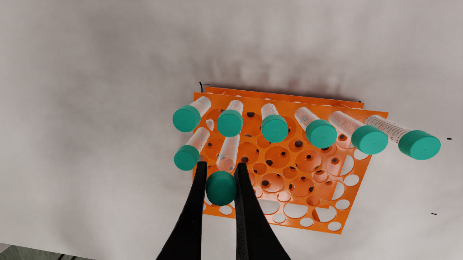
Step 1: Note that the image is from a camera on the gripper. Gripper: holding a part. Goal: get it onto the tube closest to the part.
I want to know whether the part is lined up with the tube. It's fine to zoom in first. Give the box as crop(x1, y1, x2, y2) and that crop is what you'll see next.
crop(160, 120, 260, 220)
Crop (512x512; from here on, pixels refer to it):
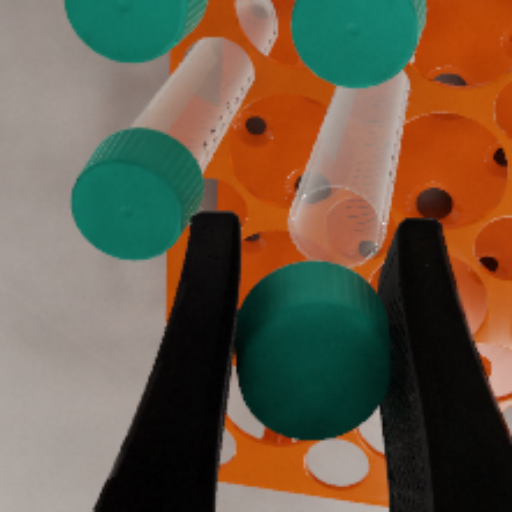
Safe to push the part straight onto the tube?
Not yet. Swing the part's rear end 10 degrees to the left and 11 degrees away from the viewer, pivoting on its leading end. Then guide it straight on.
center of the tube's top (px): (336, 226)
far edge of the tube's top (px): (326, 267)
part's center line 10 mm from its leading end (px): (315, 368)
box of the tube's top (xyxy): [287, 182, 385, 268]
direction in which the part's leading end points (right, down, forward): [-0.10, -0.19, 0.98]
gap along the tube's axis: 28.4 mm
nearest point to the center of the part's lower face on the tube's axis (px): (309, 330)
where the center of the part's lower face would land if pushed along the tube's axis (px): (338, 226)
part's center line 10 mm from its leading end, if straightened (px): (299, 378)
